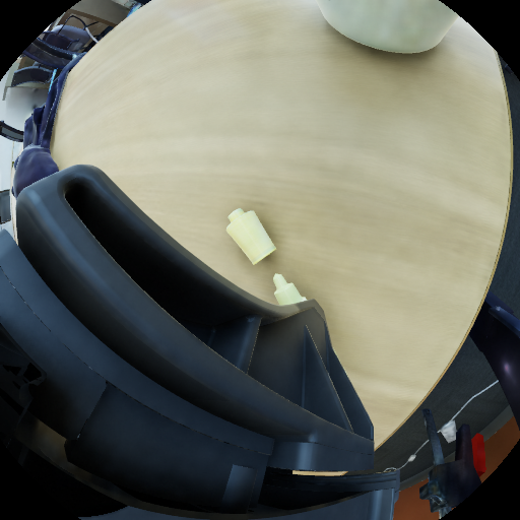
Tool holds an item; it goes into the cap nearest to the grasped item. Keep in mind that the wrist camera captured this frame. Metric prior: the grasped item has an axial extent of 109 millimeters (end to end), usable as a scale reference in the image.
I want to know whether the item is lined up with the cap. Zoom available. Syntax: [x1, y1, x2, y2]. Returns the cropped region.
[220, 240, 330, 350]
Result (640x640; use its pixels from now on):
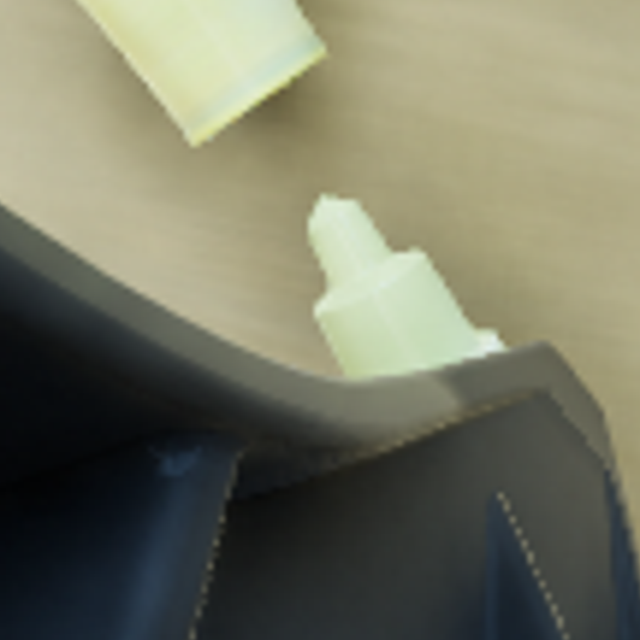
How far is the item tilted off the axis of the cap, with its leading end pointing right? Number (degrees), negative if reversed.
+5
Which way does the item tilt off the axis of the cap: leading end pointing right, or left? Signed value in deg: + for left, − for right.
-5
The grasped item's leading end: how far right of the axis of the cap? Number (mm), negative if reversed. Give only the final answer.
-1
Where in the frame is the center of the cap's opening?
[261, 100]
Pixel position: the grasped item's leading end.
[320, 196]
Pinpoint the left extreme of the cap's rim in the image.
[206, 138]
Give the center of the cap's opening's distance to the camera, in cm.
12.0 cm
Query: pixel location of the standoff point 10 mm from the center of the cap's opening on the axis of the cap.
[321, 185]
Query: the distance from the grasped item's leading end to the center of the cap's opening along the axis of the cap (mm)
10
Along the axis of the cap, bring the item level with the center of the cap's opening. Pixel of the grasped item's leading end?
[255, 104]
